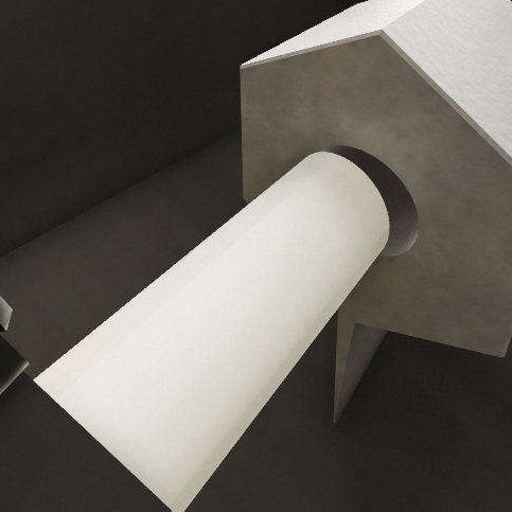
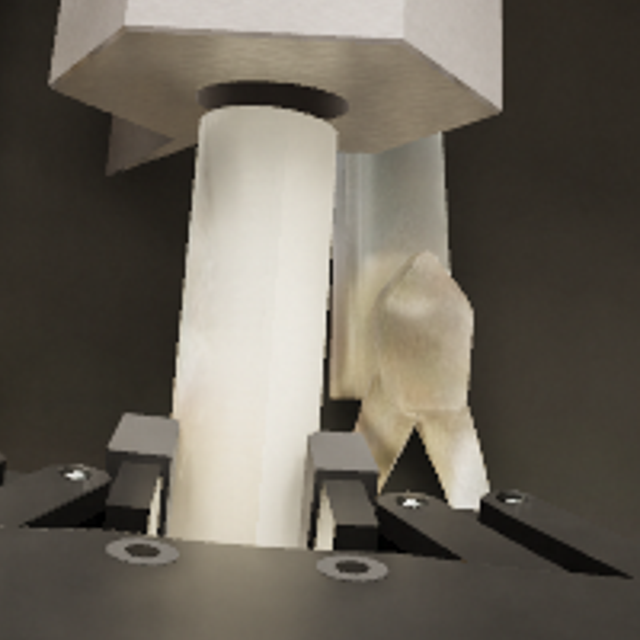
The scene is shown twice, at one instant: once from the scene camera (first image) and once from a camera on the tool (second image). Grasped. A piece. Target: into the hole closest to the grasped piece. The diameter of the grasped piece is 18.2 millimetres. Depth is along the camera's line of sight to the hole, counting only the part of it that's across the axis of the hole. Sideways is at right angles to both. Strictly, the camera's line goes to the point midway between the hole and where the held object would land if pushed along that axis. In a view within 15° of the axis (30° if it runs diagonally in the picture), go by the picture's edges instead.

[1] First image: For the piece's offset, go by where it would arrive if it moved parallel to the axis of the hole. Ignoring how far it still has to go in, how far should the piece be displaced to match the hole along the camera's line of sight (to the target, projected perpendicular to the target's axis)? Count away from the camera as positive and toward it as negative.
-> +1.4 mm
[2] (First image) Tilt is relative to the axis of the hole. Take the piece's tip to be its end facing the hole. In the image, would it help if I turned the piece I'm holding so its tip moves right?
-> No
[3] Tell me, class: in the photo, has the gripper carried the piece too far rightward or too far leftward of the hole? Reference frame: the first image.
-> It has carried it too far leftward.
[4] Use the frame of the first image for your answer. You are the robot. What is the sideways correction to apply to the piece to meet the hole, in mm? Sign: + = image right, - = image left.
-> +2.0 mm
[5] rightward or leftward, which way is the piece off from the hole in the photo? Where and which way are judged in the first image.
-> leftward
